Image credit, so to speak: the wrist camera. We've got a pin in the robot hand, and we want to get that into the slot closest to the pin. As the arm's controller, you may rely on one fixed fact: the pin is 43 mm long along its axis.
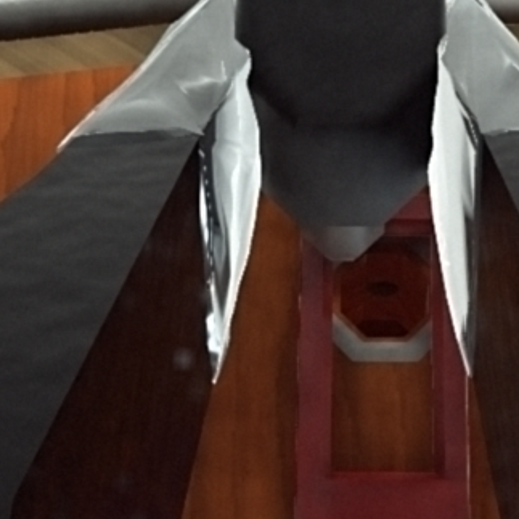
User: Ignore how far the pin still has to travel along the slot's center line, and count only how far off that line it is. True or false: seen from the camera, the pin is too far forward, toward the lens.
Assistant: False

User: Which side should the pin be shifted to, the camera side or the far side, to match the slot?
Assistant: The camera side, 10.3 mm.

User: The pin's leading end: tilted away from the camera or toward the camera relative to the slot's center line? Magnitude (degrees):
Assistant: away, 0.8 degrees

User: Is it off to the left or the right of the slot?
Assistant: left

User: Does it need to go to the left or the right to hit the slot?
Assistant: right

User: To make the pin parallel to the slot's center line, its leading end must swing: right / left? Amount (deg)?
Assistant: left, 0.5 degrees
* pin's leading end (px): (342, 236)
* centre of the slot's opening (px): (383, 345)
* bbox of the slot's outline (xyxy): [328, 226, 438, 473]
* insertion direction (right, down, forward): [-0.05, 0.53, 0.84]
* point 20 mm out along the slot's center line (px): (388, 263)
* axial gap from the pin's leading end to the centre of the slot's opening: 1.8 mm
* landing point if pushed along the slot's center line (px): (342, 244)
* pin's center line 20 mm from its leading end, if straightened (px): (343, 145)
